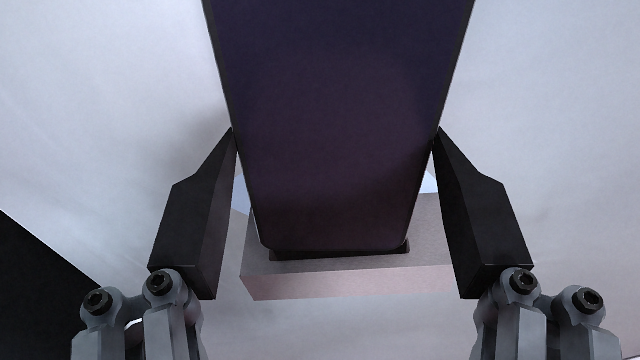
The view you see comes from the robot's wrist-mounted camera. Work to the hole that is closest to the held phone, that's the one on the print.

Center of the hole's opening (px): [337, 247]
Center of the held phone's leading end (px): [331, 244]
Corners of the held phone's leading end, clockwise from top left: [270, 238], [392, 238], [394, 251], [269, 251]
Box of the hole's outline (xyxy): [268, 233, 410, 261]
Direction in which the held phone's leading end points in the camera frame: [0.01, 0.64, 0.76]
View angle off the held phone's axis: 31°
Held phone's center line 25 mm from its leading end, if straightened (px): [325, 215]
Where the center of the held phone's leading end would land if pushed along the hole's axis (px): [333, 252]
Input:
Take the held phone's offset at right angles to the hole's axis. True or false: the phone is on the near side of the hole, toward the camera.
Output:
True
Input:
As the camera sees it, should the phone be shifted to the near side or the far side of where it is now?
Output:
the far side
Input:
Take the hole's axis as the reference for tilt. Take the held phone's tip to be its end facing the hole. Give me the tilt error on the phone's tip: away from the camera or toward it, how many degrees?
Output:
Away from the camera, 2°
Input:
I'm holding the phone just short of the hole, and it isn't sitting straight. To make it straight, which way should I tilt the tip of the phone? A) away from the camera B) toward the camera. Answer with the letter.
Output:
B
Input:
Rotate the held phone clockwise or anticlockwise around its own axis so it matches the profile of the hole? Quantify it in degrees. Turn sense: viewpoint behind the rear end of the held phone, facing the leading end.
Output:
0°
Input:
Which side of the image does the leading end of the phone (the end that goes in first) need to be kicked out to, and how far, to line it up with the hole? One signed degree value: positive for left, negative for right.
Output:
-7°
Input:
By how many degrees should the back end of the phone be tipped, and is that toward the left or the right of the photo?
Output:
7°, toward the left.
